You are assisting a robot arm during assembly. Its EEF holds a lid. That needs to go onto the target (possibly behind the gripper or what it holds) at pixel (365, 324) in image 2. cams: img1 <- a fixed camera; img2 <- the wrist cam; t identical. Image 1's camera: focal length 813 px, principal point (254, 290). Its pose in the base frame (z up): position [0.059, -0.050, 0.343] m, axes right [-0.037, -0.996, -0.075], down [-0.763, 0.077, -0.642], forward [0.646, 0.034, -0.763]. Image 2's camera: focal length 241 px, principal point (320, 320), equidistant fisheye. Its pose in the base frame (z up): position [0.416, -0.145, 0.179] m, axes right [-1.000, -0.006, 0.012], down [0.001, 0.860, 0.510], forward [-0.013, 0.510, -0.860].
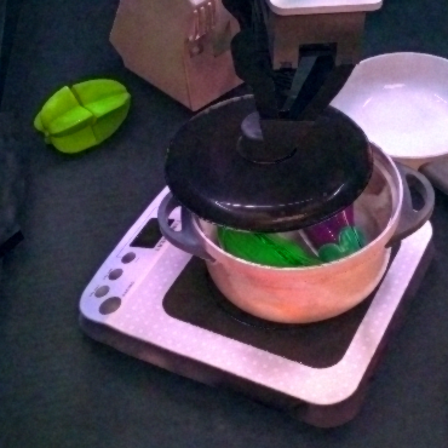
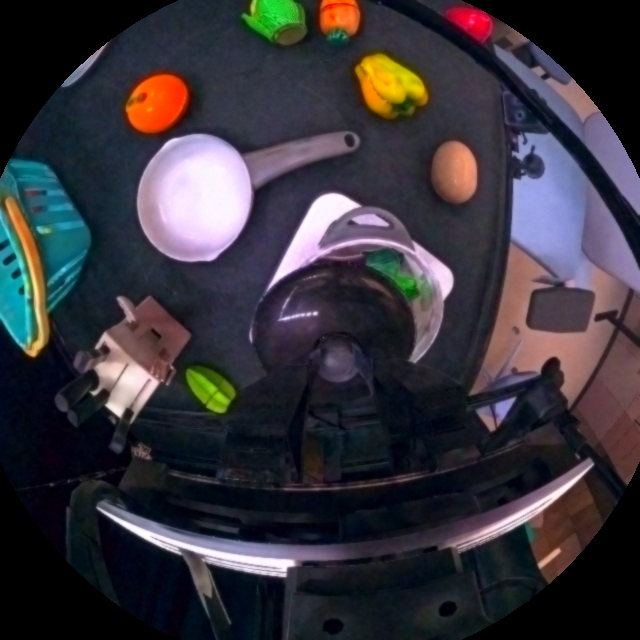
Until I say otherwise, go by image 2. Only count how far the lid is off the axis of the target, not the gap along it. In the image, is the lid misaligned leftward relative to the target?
Yes
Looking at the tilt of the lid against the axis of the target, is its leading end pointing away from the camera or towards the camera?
away
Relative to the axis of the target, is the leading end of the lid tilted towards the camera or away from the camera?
away
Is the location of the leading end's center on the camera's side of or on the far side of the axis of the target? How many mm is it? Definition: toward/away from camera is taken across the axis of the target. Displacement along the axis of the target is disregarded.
far side, 7.3 mm
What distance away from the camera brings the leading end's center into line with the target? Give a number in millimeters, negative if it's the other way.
-7.3
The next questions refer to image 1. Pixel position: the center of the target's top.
(293, 189)
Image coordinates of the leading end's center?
(268, 161)
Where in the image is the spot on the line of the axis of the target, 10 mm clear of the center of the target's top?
(293, 175)
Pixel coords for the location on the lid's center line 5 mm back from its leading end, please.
(267, 154)
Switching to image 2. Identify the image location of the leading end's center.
(335, 342)
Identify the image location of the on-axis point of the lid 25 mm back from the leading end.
(336, 365)
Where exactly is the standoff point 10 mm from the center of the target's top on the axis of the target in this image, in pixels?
(368, 332)
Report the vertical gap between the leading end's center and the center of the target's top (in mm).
2.7 mm
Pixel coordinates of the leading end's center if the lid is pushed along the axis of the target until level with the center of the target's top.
(334, 340)
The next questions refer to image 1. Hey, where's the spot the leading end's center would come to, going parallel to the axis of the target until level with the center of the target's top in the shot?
(268, 165)
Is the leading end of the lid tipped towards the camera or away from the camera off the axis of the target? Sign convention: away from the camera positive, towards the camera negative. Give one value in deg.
-1
